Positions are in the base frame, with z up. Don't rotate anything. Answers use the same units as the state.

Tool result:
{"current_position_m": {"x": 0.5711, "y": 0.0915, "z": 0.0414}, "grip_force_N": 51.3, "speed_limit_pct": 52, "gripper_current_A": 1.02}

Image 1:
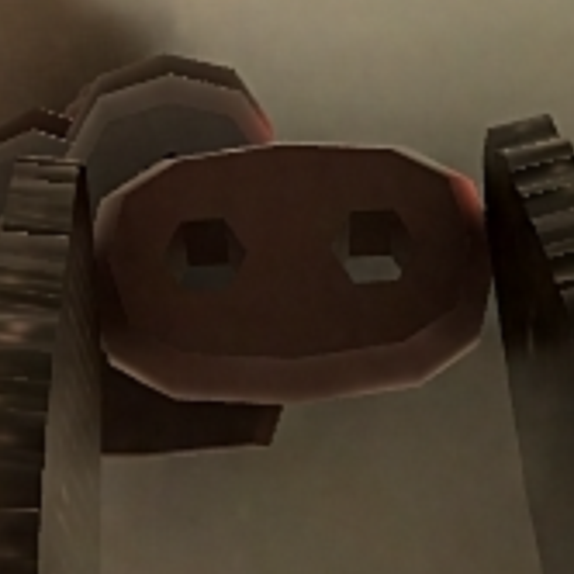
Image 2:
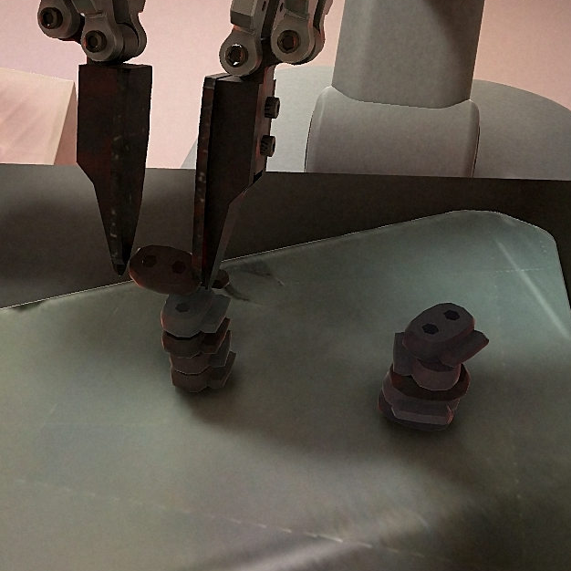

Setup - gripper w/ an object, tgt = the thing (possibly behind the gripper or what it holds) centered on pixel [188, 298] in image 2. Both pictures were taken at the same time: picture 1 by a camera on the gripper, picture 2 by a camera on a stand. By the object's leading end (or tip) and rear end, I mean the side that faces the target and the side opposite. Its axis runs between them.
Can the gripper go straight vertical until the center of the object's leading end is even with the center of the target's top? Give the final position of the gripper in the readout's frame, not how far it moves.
{"x": 0.5711, "y": 0.0915, "z": 0.0354}
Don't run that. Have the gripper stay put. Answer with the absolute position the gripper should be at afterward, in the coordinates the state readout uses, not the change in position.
{"x": 0.5711, "y": 0.0915, "z": 0.0414}
